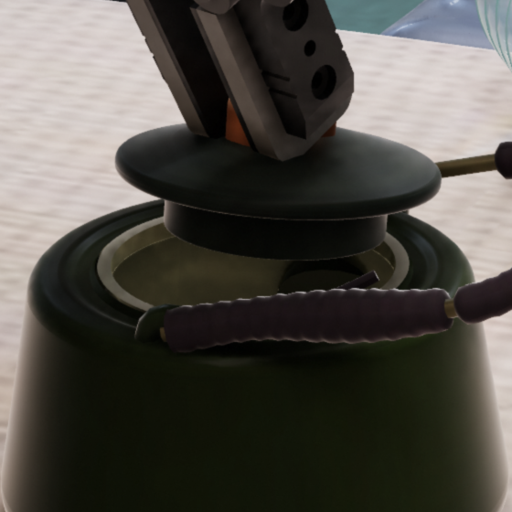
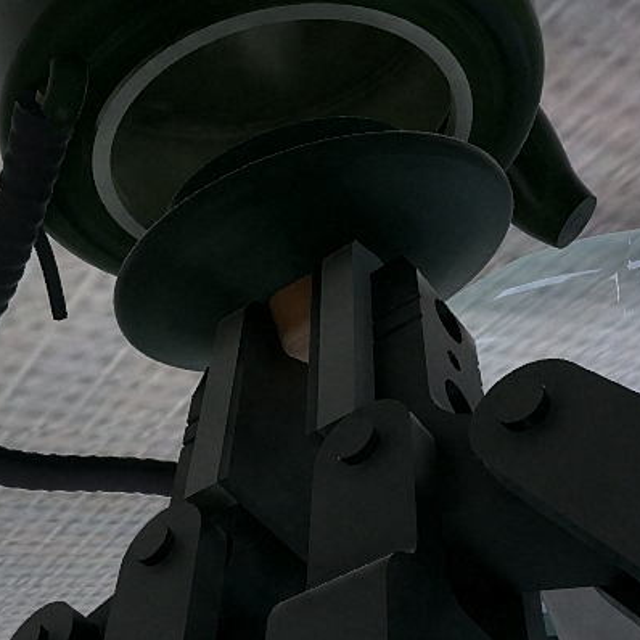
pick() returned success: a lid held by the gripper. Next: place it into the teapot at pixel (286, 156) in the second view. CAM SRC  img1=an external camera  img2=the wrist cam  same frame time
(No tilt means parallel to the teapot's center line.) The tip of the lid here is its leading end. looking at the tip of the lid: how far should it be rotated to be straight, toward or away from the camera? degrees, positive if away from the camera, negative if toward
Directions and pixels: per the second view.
+5.9°

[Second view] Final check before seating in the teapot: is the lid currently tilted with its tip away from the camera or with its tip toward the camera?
It is tilted with its tip 5.9° toward the camera.

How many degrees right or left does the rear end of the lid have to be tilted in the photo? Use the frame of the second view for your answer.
4.9° left.

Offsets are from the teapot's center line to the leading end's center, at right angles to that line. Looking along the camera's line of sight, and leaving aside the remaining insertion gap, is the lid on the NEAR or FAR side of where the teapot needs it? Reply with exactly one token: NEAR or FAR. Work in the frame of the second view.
FAR
